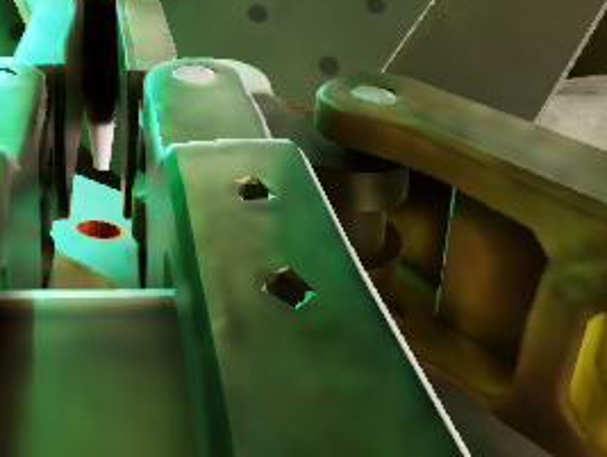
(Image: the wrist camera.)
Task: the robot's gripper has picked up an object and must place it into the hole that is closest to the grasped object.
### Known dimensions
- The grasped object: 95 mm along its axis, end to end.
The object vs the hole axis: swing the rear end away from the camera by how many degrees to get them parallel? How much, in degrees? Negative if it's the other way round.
-1.0
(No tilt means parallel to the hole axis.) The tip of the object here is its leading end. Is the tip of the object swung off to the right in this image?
Yes.
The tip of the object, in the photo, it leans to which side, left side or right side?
right
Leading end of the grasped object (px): [101, 169]
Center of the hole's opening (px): [98, 229]
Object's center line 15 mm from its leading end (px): [99, 85]
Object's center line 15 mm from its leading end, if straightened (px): [104, 85]
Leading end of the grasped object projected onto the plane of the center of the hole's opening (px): [99, 229]
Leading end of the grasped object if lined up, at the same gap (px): [100, 169]
